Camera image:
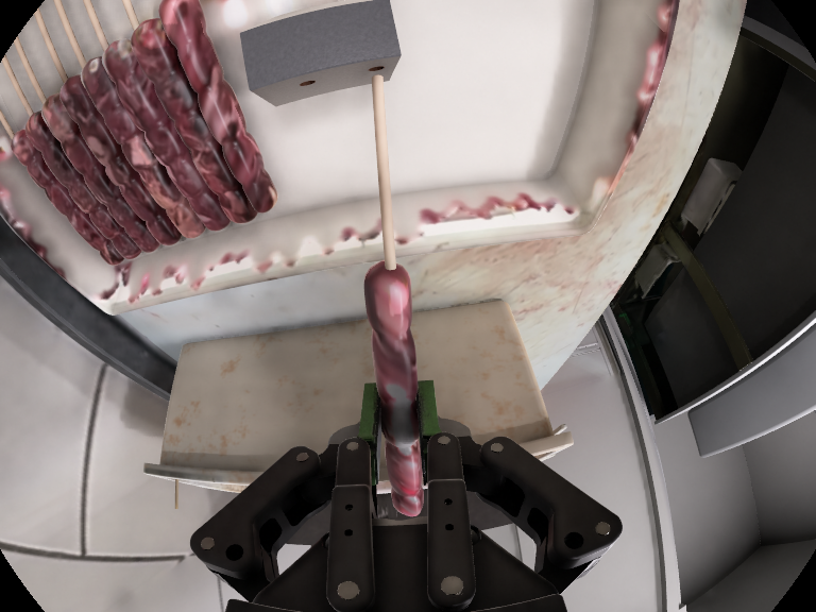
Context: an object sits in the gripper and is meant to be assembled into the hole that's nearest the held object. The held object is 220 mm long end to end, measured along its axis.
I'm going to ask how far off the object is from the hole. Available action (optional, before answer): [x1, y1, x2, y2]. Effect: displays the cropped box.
[330, 20, 440, 130]
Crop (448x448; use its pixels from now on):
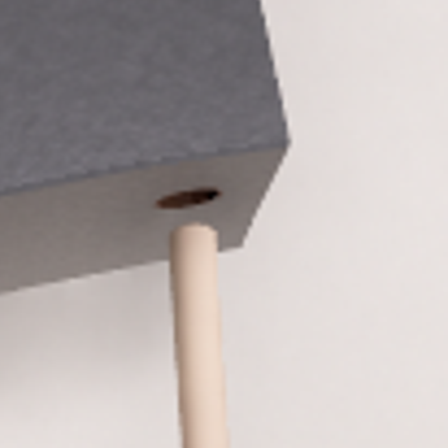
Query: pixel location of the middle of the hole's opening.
(188, 198)
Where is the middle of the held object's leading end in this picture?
(191, 230)
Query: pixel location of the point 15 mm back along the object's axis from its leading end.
(200, 383)
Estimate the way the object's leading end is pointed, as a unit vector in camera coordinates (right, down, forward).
[-0.06, -0.94, -0.33]
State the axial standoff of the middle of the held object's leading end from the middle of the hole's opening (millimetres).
3 mm
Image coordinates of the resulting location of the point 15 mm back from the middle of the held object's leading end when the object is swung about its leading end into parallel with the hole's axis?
(221, 384)
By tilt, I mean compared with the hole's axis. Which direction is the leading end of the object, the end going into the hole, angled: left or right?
right
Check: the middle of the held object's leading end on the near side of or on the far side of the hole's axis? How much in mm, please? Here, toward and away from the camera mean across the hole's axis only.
0 mm
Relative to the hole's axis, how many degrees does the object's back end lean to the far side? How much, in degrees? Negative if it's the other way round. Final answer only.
-7.5
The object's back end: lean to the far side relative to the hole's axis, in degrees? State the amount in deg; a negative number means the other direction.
-7.5
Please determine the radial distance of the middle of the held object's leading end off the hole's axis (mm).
0 mm
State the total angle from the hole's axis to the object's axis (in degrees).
10.1°
